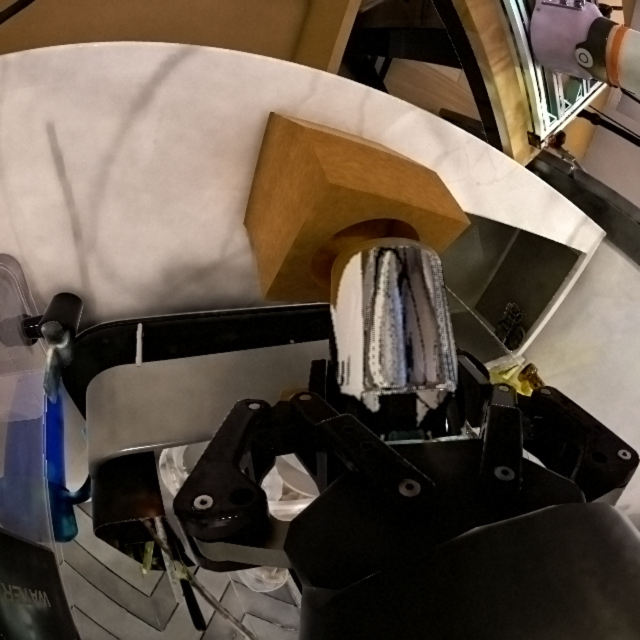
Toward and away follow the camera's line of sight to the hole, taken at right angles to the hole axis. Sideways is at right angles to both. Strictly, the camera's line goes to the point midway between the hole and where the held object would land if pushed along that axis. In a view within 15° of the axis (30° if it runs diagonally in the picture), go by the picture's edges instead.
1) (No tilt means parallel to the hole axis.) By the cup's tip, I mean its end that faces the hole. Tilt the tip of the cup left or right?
Left
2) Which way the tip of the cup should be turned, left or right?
It should be turned to the left.
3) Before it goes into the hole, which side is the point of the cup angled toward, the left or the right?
It's angled toward the right.
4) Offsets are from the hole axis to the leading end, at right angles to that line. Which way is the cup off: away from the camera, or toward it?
toward
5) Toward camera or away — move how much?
5.3 mm away from the camera.
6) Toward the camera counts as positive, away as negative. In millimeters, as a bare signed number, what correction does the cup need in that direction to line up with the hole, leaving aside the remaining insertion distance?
-5.3
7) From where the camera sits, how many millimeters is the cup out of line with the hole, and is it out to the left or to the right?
9.6 mm, to the right
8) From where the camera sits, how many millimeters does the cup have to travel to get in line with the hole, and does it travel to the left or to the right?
9.6 mm, to the left
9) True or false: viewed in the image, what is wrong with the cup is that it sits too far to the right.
True
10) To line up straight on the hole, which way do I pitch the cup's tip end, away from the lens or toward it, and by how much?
Away from the lens, 7°
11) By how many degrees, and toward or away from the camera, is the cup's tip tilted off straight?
7 degrees, toward the camera.
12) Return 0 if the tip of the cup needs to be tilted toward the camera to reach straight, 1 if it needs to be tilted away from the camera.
1
